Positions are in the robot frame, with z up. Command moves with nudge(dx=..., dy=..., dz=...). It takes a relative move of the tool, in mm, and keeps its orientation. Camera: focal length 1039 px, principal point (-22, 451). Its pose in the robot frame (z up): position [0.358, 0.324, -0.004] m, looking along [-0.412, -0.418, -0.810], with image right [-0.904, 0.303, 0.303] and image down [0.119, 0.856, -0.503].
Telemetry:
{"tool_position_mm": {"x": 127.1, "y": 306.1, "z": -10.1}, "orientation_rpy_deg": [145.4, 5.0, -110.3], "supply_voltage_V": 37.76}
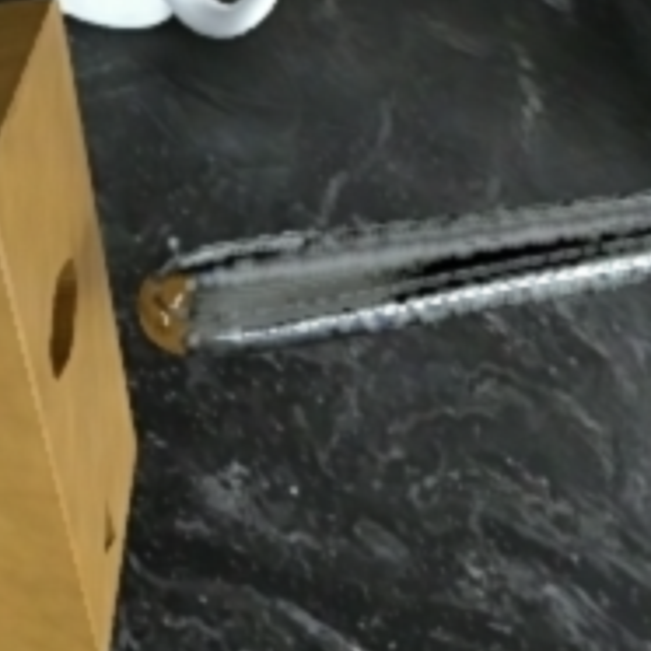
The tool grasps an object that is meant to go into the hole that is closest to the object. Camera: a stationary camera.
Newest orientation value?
[145.4, 5.0, -110.3]
